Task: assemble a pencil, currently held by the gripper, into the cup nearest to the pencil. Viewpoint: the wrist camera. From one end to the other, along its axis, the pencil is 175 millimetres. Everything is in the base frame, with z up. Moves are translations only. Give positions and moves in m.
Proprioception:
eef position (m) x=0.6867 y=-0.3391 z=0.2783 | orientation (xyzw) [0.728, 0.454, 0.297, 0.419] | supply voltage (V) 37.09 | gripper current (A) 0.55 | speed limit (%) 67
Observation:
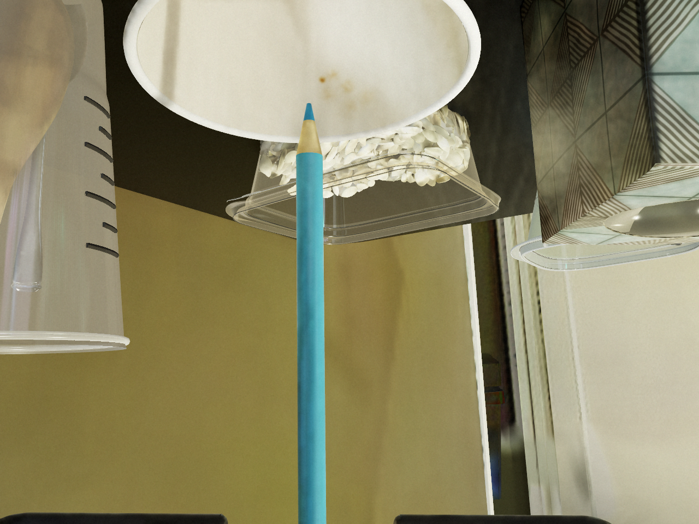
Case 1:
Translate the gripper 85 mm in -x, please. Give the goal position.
x=0.6017 y=-0.3391 z=0.2783
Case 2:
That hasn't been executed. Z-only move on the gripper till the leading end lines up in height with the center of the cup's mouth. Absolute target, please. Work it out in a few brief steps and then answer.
Now at x=0.6867 y=-0.3391 z=0.2783
Move by x=0.0000 y=0.0000 z=-0.0047
x: 0.6867 + 0.0000 = 0.6867
y: -0.3391 + 0.0000 = -0.3391
z: 0.2783 - 0.0047 = 0.2736
Final answer: x=0.6867 y=-0.3391 z=0.2736
